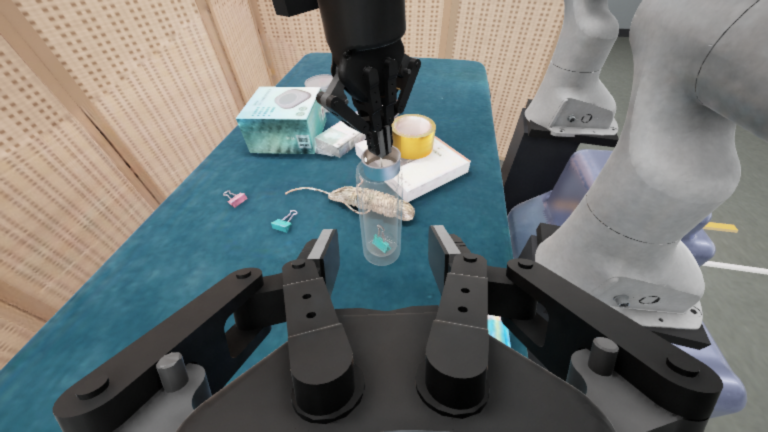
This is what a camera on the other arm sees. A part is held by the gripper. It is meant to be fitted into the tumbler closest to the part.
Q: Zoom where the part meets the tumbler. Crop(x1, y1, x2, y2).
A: crop(340, 130, 440, 230)
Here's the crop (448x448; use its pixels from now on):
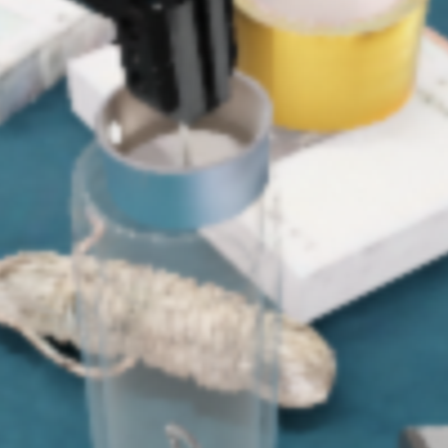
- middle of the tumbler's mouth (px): (174, 174)
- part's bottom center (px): (188, 176)
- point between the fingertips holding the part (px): (183, 81)
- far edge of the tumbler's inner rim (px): (173, 118)
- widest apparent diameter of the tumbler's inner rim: 183 px
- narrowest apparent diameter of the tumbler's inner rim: 115 px
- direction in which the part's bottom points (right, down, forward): [0.07, 0.68, 0.73]
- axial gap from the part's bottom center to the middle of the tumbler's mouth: 3 mm
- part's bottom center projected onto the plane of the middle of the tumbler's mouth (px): (188, 183)
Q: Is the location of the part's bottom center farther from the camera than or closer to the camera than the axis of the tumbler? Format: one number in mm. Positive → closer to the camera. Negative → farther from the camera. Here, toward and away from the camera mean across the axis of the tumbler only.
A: 5
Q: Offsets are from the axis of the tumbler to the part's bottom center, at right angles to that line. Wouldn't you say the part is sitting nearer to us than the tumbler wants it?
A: Yes
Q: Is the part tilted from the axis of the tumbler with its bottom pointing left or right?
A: right
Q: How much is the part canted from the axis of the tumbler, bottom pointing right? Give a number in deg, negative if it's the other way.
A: 3
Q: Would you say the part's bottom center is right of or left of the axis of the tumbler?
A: right
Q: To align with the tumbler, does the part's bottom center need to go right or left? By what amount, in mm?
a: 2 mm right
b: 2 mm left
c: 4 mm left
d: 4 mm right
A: c
